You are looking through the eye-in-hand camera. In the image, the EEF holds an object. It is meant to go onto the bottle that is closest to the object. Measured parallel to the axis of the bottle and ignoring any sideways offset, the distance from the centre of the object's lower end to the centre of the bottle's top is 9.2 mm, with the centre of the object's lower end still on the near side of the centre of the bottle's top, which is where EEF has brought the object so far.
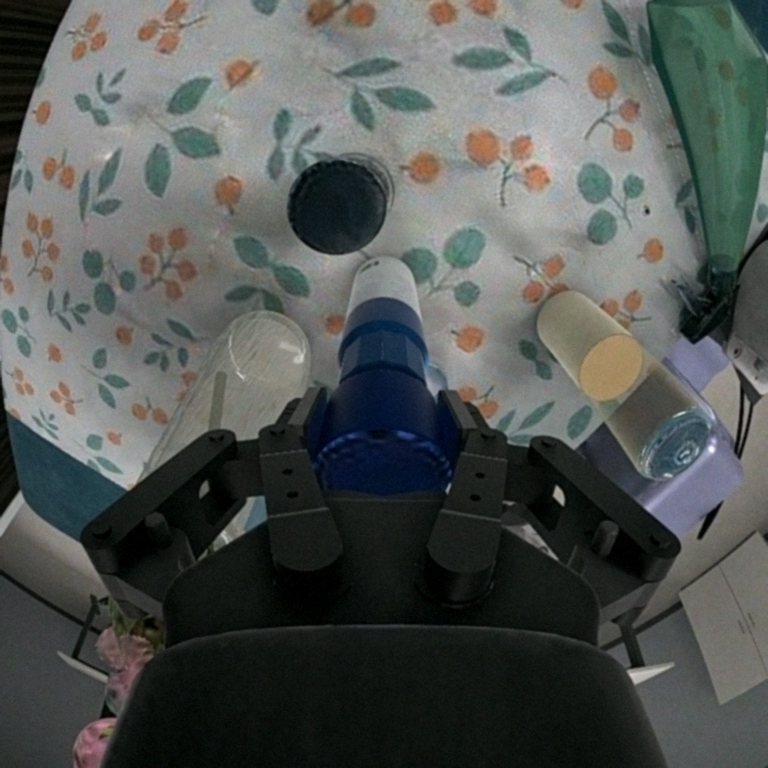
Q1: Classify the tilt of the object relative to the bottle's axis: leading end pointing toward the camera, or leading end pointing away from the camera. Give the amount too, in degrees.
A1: toward, 4°
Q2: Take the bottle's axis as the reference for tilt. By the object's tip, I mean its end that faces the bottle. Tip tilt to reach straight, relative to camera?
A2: 4° away from the camera.
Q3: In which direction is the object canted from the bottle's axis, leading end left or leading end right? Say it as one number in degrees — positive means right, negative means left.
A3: 0
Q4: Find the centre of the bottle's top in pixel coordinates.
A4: (382, 401)
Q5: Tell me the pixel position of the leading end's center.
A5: (382, 415)
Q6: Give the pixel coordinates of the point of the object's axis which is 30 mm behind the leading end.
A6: (381, 470)
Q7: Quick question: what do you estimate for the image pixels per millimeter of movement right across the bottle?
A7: 2.3
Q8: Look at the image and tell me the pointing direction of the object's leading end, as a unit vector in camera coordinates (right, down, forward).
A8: [0.00, -0.60, 0.80]
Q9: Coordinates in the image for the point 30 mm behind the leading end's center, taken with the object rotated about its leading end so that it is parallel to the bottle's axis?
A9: (381, 466)
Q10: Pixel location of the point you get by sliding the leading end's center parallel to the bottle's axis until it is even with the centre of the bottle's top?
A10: (382, 402)
